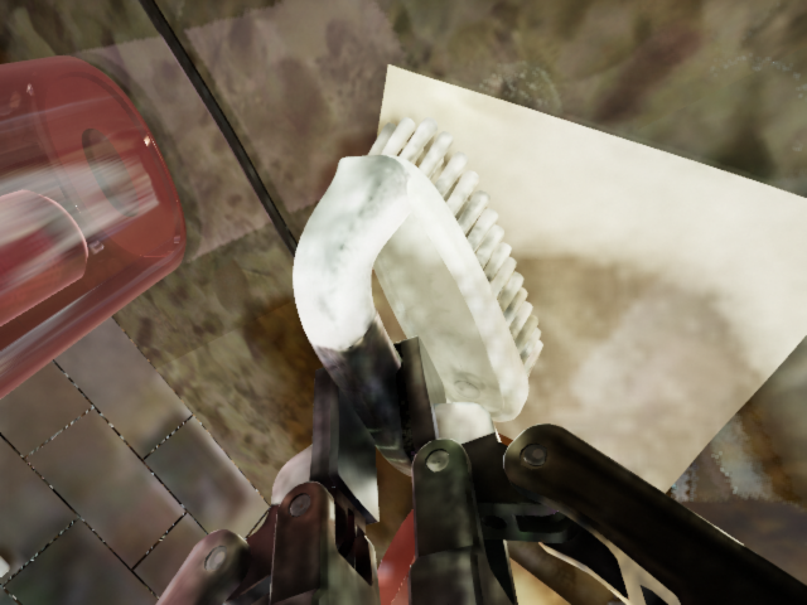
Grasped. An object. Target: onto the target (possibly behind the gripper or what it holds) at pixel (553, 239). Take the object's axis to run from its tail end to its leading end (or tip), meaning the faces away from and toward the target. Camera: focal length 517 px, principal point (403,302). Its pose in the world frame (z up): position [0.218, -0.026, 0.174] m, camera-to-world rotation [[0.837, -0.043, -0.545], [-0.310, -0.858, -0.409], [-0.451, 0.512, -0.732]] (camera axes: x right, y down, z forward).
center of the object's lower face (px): (467,256)
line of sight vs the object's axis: 52°
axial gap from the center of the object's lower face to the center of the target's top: 25.1 mm
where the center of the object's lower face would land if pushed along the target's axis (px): (492,226)
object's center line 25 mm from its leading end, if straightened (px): (437,293)

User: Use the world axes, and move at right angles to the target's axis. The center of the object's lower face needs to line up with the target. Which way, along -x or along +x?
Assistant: +x

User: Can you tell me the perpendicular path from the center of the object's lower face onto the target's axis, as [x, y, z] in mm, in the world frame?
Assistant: [21.2, -8.0, 0.0]

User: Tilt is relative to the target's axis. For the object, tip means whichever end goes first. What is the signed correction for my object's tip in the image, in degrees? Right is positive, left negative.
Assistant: -5°

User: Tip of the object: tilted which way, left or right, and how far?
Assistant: 5° to the right

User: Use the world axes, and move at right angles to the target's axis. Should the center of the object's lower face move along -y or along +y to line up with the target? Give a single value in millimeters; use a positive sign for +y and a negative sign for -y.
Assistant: -8.0

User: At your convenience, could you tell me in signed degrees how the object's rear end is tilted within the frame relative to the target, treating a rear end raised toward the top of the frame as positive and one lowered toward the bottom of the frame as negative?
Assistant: -17°

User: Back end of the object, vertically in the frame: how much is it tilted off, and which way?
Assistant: 17°, down

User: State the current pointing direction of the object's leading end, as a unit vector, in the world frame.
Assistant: [0.18, 0.24, -0.95]
